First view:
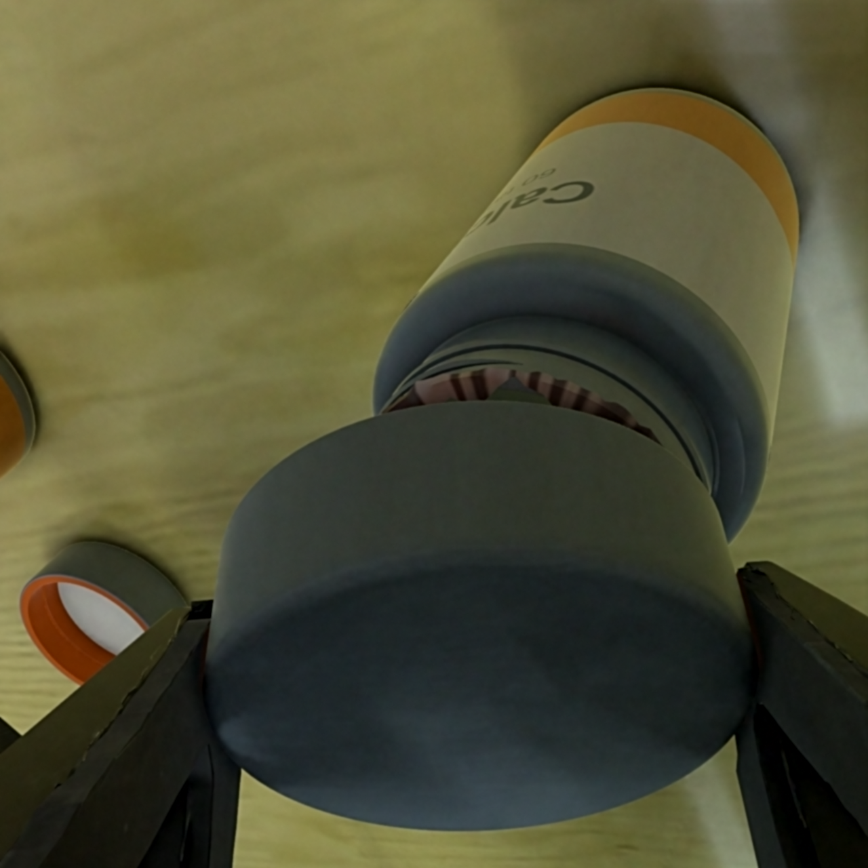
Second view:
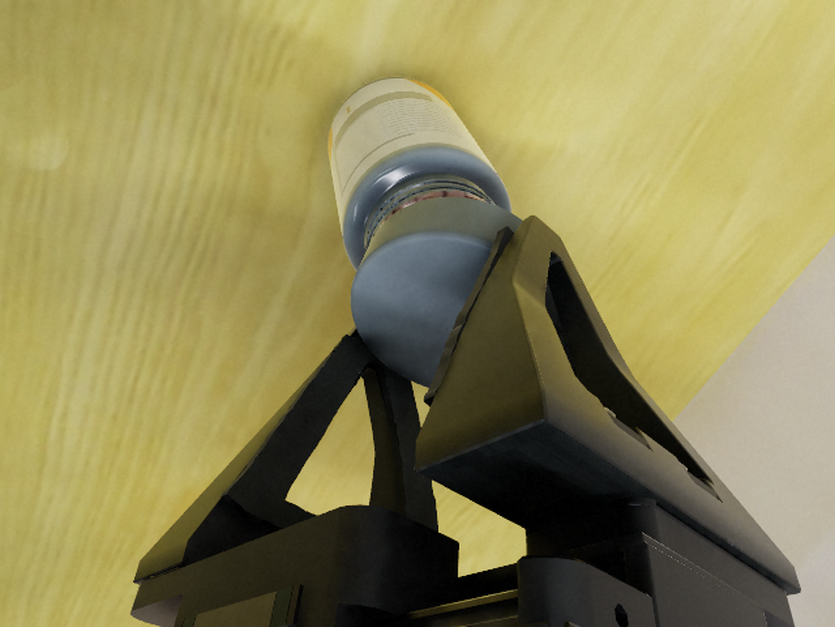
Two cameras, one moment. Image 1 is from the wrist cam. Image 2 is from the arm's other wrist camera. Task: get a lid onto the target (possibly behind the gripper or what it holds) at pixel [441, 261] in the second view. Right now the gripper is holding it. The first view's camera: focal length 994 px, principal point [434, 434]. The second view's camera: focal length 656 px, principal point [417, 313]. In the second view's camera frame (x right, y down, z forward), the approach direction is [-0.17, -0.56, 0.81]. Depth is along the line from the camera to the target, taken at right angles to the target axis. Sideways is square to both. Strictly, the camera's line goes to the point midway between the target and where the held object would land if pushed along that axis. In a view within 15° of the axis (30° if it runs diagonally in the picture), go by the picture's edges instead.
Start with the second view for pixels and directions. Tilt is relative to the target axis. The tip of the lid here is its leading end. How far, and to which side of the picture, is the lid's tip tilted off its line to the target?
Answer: 24° to the right
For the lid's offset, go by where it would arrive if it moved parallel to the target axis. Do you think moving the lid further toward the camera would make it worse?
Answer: No
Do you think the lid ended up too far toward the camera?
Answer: No
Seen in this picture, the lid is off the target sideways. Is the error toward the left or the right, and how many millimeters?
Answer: Toward the right, 2.6 mm
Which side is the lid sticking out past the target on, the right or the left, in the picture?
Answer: right
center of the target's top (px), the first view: [519, 530]
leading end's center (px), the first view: [471, 577]
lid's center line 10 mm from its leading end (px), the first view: [477, 663]
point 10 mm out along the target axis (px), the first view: [493, 588]
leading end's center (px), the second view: [460, 283]
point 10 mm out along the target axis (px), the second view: [449, 281]
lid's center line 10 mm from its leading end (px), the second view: [453, 307]
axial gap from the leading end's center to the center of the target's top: 11.2 mm
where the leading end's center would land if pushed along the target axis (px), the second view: [451, 261]
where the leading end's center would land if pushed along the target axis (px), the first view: [502, 512]
